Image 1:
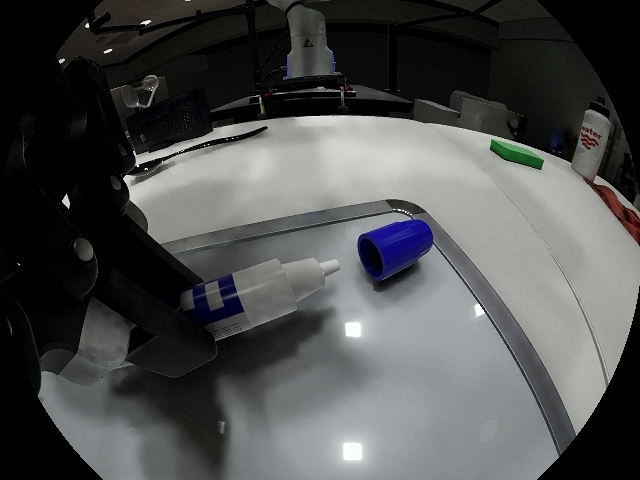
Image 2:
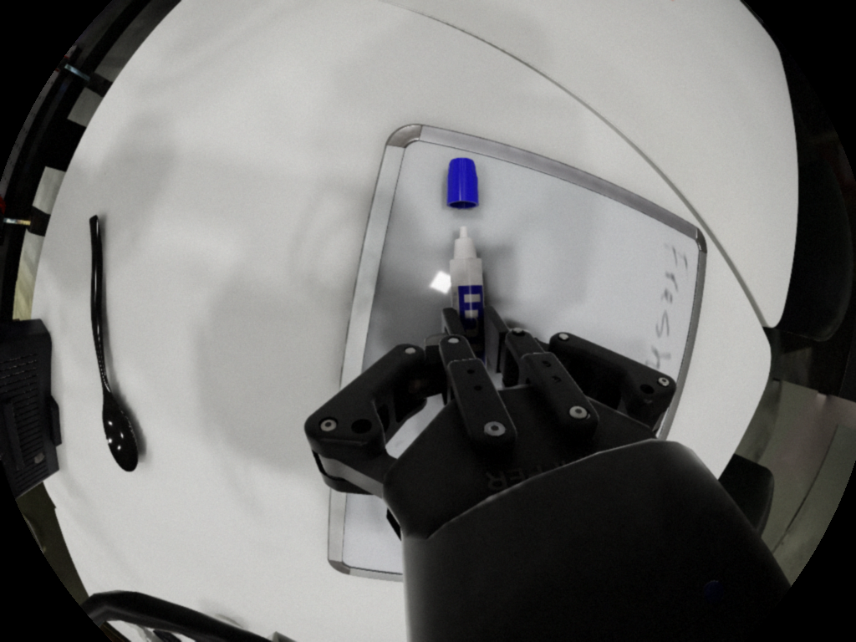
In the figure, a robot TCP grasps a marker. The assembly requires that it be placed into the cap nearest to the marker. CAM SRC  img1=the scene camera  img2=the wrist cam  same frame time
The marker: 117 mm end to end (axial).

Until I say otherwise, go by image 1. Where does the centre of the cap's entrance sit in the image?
[370, 257]
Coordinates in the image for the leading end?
[336, 264]
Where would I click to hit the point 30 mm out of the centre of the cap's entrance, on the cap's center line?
[293, 288]
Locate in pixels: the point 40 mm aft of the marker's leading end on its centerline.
[220, 307]
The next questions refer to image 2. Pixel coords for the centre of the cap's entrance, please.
[462, 204]
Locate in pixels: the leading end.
[463, 227]
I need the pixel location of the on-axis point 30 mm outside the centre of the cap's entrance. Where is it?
[463, 256]
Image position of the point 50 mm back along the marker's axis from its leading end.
[468, 317]
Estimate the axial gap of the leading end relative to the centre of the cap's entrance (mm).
14 mm
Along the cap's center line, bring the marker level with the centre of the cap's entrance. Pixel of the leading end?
[462, 203]
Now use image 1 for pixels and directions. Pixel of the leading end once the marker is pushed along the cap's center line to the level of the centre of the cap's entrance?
[370, 251]
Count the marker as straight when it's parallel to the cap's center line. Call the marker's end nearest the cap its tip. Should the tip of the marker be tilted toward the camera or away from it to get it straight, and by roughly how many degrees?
Toward the camera, 4°
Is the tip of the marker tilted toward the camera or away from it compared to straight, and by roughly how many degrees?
Away from the camera, 4°
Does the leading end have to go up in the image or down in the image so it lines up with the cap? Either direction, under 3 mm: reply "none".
none
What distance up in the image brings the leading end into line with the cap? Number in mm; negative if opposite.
-2
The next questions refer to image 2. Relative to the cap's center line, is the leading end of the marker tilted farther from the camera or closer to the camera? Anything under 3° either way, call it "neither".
neither
